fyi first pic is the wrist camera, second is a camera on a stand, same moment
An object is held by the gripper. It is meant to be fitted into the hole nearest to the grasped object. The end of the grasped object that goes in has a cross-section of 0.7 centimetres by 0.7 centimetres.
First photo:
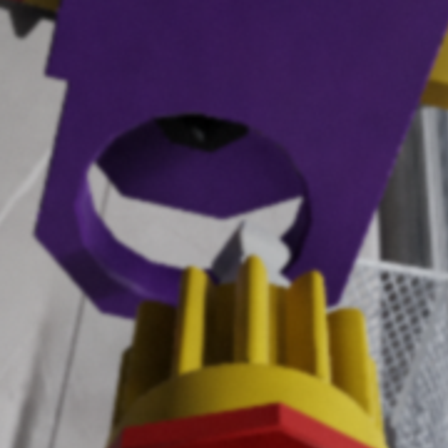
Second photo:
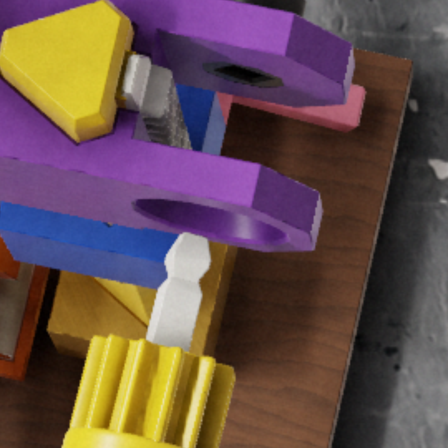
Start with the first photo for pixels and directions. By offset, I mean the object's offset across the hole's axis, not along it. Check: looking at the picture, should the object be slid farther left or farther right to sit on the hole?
Farther left
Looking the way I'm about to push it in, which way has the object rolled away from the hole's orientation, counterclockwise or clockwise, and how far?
Counterclockwise, 15°.
